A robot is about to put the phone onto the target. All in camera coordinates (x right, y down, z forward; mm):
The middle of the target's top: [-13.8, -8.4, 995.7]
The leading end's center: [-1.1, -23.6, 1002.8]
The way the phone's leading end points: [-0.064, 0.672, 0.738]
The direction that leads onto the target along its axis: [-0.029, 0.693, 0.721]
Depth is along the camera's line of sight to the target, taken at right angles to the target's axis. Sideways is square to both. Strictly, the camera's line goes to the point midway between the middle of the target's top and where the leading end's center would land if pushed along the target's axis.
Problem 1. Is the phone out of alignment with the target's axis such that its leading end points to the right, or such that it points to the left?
left

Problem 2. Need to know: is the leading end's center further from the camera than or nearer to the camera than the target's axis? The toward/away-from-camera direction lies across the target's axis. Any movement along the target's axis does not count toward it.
further

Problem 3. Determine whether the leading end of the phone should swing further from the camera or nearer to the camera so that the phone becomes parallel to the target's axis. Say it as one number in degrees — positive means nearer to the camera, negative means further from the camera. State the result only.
2

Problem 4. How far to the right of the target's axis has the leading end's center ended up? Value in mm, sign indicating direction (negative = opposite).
12
